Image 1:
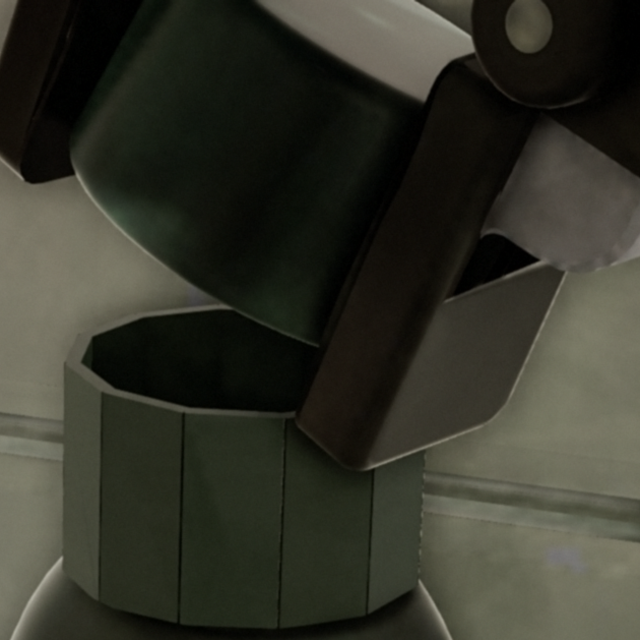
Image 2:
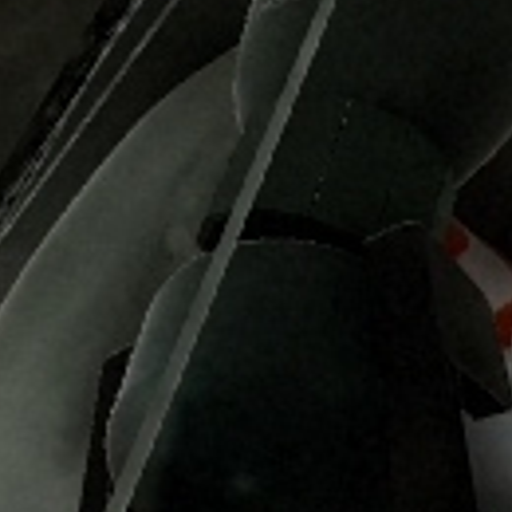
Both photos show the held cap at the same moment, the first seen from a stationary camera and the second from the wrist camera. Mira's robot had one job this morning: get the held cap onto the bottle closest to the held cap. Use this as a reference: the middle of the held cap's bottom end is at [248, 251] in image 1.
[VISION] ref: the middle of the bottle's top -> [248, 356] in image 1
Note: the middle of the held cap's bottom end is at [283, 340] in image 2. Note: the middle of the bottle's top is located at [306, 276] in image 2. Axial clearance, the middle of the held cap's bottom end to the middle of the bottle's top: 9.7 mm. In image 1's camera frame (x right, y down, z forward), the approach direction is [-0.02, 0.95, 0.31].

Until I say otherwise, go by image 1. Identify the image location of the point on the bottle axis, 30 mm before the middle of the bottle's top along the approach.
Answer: [256, 24]

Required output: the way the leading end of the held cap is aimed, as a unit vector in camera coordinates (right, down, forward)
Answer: [-0.47, 0.81, 0.36]

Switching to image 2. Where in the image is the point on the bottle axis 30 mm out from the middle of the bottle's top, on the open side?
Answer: [230, 489]

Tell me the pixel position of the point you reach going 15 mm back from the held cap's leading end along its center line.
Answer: [267, 428]

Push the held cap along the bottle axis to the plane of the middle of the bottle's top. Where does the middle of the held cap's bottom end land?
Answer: [305, 277]

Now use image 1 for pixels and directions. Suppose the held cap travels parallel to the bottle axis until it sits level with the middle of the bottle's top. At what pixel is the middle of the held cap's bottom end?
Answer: [245, 356]

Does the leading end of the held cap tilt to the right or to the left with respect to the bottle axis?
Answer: left

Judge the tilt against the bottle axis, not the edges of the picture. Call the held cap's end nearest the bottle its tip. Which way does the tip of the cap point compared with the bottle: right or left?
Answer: Left

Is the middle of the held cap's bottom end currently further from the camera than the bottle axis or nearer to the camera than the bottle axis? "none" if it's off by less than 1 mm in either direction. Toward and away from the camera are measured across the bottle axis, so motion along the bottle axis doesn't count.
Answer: none

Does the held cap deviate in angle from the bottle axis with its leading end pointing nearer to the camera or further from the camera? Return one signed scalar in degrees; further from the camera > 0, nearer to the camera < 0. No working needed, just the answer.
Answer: 6

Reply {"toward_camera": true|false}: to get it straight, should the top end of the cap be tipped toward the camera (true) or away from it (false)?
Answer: {"toward_camera": false}

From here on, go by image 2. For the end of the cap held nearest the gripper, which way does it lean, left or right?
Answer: right
